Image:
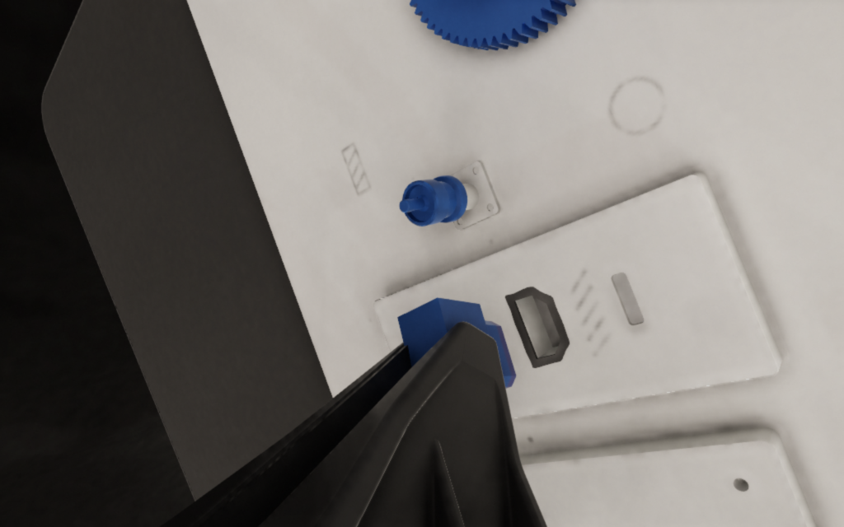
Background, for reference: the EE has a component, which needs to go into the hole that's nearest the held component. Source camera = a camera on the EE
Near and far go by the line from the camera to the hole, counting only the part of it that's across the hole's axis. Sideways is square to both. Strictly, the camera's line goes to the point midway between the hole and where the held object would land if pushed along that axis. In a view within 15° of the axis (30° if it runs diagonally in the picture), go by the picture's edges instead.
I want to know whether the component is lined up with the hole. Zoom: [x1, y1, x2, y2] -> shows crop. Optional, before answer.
[450, 240, 630, 420]
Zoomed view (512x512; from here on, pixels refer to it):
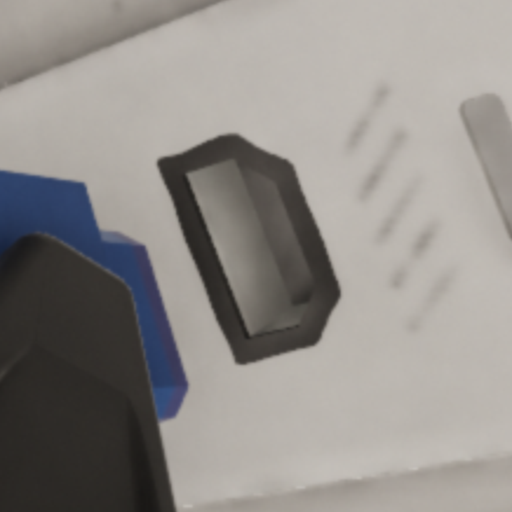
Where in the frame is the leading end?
x=129, y=329
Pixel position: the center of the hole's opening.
x=253, y=245
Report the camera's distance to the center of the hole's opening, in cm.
17.1 cm
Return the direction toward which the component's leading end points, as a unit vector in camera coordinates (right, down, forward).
[0.62, 0.14, 0.77]
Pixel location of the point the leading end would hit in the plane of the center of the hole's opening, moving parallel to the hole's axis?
x=286, y=232
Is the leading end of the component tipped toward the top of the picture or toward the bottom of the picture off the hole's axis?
down
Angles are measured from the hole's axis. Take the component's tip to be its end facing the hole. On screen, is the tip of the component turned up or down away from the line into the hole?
down
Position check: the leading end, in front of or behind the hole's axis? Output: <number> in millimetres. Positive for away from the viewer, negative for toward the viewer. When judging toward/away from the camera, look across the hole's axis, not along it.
-4.0
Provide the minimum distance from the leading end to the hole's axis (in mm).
4.1 mm
